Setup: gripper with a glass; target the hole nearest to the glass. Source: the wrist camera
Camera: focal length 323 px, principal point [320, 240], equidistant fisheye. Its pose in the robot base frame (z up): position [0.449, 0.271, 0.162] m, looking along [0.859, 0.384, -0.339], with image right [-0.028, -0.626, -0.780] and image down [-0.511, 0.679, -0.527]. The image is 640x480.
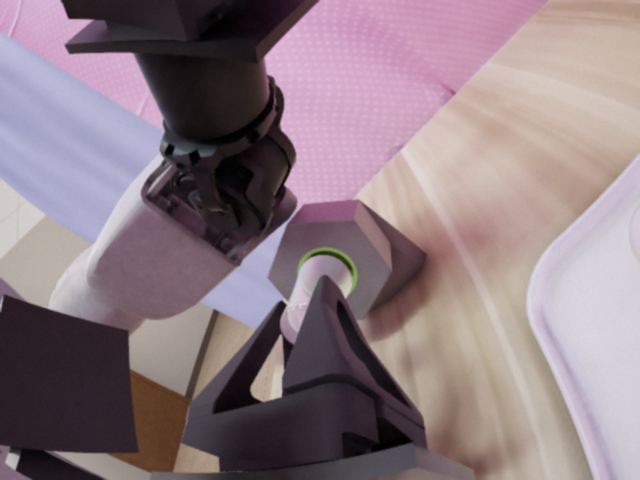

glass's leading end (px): [324, 280]
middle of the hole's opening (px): [327, 275]
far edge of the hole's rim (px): [319, 297]
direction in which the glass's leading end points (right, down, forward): [0.19, -0.31, 0.93]
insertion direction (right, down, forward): [0.17, -0.36, 0.92]
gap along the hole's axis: 7 mm
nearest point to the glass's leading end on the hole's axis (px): [325, 281]
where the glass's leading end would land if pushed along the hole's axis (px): [326, 274]
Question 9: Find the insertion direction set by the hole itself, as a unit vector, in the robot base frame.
[0.97, 0.00, -0.25]
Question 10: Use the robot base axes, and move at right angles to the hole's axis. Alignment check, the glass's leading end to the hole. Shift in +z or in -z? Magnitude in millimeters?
0 mm
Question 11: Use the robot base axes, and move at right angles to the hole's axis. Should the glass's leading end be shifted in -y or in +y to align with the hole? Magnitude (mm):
0 mm
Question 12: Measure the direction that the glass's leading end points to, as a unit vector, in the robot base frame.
[0.95, 0.03, -0.31]
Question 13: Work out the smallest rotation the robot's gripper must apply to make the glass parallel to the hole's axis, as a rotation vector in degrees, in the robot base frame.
[0, -3, -2]
